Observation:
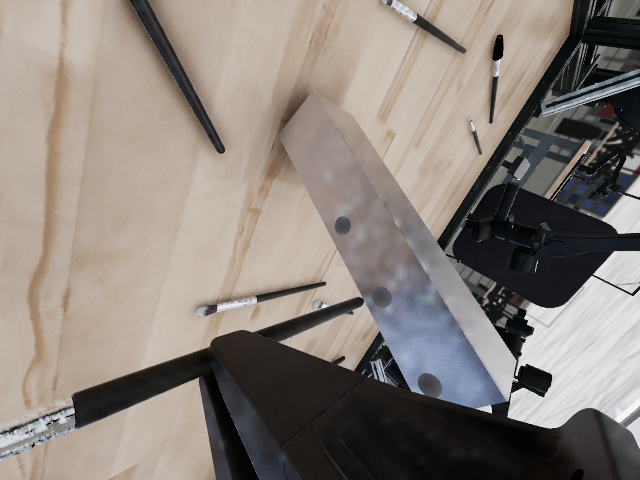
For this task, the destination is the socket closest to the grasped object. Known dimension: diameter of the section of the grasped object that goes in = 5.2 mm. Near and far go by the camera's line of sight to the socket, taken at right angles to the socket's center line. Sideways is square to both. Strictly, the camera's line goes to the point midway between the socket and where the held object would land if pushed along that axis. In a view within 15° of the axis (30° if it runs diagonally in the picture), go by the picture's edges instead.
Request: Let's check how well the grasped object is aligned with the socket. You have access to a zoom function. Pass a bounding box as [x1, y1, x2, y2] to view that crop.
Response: [300, 240, 410, 350]
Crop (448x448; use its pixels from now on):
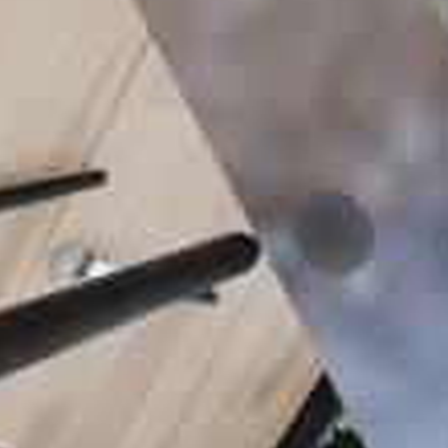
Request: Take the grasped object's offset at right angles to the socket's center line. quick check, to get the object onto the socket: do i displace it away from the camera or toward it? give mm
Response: toward the camera, 9.3 mm
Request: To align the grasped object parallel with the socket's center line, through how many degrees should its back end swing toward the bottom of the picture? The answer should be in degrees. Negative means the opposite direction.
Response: -1
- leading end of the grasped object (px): (249, 247)
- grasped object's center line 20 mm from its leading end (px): (153, 285)
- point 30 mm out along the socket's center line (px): (189, 286)
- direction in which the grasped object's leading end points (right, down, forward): [0.62, -0.02, 0.78]
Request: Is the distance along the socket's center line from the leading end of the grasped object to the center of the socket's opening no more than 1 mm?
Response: no
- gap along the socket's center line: 3.0 mm
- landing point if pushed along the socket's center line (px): (262, 243)
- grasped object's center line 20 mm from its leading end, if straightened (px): (153, 281)
